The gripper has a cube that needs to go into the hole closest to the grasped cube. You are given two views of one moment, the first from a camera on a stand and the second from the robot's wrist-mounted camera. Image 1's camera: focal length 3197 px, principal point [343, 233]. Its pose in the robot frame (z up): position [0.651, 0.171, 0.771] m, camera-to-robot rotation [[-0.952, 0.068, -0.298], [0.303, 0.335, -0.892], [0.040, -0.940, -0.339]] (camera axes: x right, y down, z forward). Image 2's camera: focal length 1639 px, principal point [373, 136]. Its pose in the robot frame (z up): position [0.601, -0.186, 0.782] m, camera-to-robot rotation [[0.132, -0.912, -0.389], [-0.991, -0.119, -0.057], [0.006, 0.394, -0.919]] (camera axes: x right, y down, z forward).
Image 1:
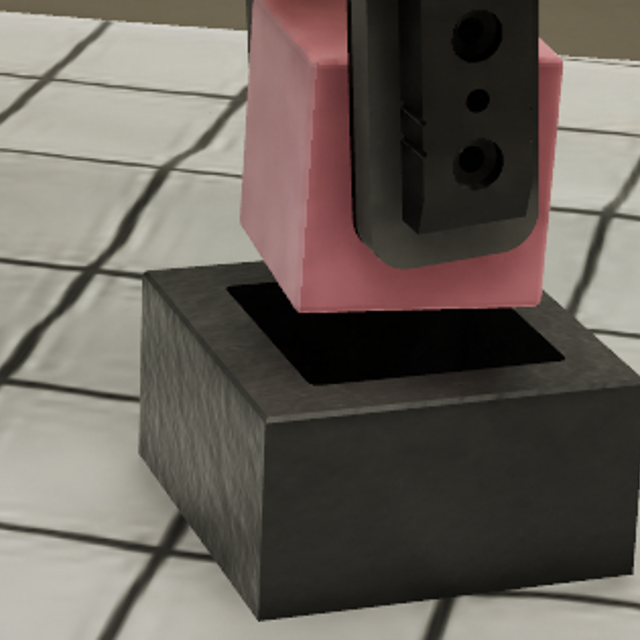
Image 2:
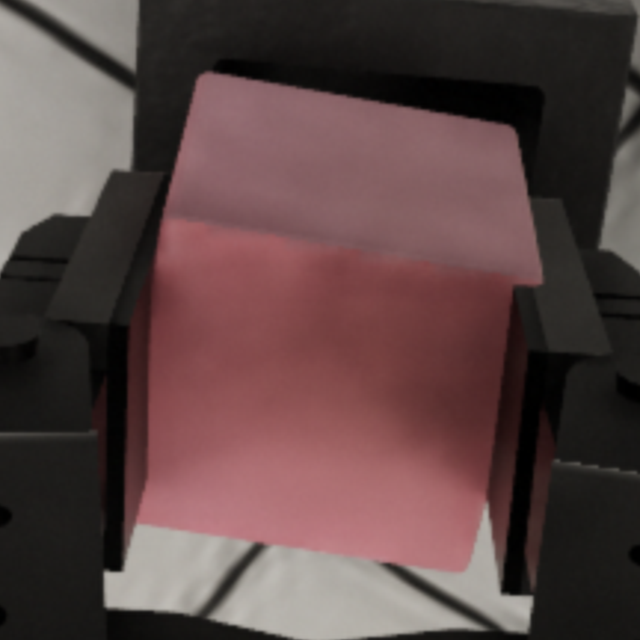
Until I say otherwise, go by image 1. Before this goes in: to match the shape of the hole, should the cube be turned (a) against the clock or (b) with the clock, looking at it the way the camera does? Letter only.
a

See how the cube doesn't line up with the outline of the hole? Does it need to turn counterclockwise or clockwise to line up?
counterclockwise

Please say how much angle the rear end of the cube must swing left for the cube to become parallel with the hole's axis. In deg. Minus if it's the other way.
2

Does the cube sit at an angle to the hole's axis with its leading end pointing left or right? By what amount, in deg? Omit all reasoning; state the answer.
left, 2 degrees

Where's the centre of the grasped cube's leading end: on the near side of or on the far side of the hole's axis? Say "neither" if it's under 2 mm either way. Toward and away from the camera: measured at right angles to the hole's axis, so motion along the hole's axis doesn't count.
near side

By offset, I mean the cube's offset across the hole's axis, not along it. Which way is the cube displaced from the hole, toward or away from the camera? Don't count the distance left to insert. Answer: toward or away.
toward

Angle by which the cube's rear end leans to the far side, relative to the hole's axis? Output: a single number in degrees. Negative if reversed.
0

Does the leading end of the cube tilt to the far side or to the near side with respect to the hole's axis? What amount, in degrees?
0 degrees
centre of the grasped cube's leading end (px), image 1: [386, 266]
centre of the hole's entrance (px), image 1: [392, 322]
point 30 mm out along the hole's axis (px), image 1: [402, 103]
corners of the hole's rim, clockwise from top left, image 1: [223, 286], [465, 264], [569, 360], [310, 386]
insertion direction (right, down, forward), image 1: [-0.04, 0.94, 0.34]
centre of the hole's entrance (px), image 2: [365, 218]
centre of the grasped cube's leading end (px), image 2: [331, 231]
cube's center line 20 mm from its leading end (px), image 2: [326, 332]
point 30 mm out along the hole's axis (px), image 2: [365, 357]
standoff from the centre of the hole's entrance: 9.5 mm
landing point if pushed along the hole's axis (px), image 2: [333, 193]
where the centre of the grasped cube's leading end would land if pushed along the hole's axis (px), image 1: [382, 334]

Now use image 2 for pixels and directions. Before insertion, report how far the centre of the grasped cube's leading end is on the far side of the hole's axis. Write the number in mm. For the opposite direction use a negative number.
-3.0

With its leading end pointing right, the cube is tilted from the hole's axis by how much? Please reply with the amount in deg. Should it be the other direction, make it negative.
0
